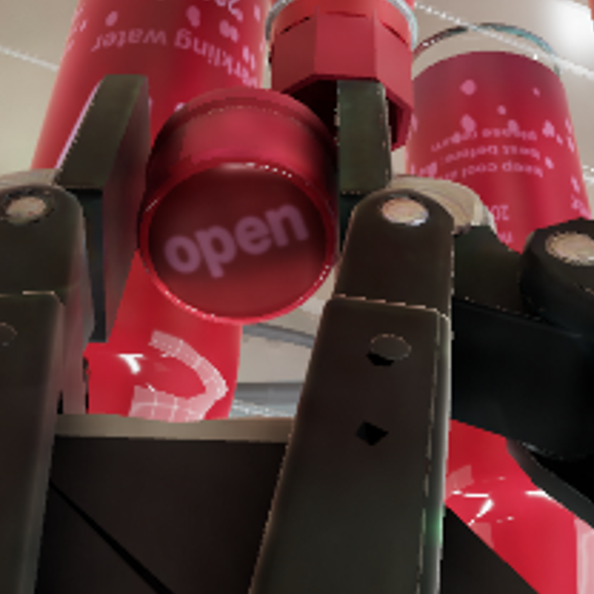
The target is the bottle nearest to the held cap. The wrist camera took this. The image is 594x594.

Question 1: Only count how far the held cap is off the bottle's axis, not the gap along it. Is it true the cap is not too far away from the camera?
No

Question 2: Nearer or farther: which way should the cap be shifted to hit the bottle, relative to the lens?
Nearer

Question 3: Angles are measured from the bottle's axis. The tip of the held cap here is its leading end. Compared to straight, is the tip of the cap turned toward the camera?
No

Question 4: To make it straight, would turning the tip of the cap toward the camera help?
Yes

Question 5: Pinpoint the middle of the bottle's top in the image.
(338, 121)

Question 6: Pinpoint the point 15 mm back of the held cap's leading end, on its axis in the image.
(238, 233)

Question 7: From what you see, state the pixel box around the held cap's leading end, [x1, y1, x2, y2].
[148, 86, 340, 255]

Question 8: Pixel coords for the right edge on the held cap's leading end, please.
(341, 178)

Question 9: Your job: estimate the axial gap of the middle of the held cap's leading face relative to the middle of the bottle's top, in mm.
9.9 mm

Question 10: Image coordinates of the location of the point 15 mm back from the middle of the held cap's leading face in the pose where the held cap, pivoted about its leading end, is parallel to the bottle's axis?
(235, 263)

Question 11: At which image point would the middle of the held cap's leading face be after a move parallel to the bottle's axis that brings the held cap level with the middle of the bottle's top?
(250, 120)
